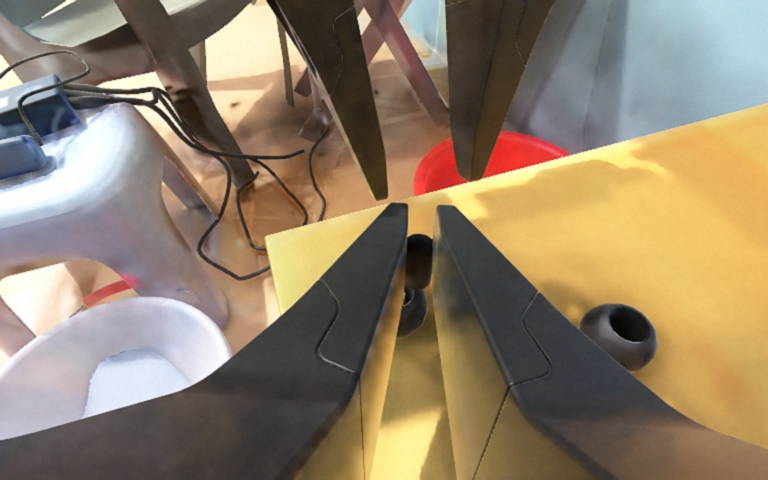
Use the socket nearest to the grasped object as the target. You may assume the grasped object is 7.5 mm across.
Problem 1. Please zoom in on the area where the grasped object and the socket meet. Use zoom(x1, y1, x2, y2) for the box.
zoom(340, 210, 460, 330)
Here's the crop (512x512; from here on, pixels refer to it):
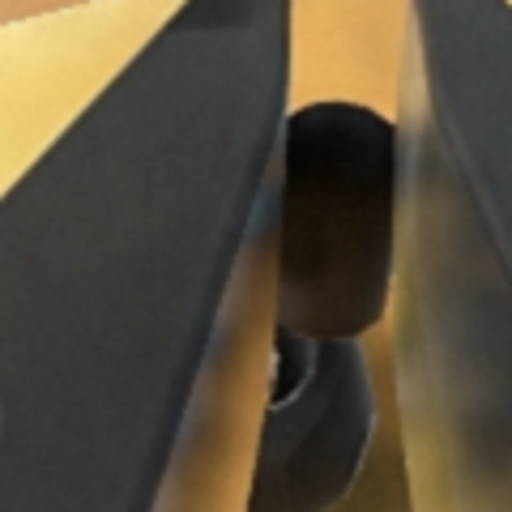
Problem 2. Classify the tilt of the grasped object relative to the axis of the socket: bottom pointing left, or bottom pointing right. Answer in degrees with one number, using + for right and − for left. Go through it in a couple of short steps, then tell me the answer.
Bottom at x=324, y=297
10 mm back along its center line: x=335, y=175
If it were straight, that would be at x=333, y=199
The difference has a component of 1.2 px right
At about 17.86 px/mm, that's 1.2 / 17.86 = 0.1 mm
Its top leans asin(0.1 / 10) = 1° that way, so its bottom points left
=> -1
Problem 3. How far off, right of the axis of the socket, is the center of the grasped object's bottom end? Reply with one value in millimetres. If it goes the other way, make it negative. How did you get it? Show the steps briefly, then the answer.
Bottom at x=324, y=297, socket at x=239, y=346
Gap along the axis ≈ 3.7 mm
Pushed straight in, it lands at x=321, y=330
Its miss has a component of 81.3 px right
Scale that way ≈ 16.12 px/mm
Offset = 81.3 / 16.12 = 5.0 mm
=> 5.0
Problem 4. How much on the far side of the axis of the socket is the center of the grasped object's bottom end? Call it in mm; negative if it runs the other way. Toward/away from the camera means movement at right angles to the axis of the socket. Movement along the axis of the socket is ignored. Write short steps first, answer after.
Bottom at x=324, y=297, socket at x=239, y=346
Gap along the axis ≈ 3.7 mm
Pushed straight in, it lands at x=321, y=330
Its miss has a component of 20.6 px away from the camera
Scale that way ≈ 13.78 px/mm
Offset = 20.6 / 13.78 = 1.5 mm
=> 1.5
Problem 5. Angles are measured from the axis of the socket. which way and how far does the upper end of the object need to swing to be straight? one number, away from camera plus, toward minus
-11°
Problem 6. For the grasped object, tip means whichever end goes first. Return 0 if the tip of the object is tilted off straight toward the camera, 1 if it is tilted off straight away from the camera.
0
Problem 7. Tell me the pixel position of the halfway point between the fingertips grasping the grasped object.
x=331, y=58
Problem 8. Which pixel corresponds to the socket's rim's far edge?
x=243, y=284
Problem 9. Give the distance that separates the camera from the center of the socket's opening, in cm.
10.2 cm
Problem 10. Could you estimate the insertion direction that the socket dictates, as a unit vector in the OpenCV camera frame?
[0.01, 0.63, 0.78]
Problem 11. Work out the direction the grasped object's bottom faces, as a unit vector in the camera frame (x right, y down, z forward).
[-0.01, 0.76, 0.65]
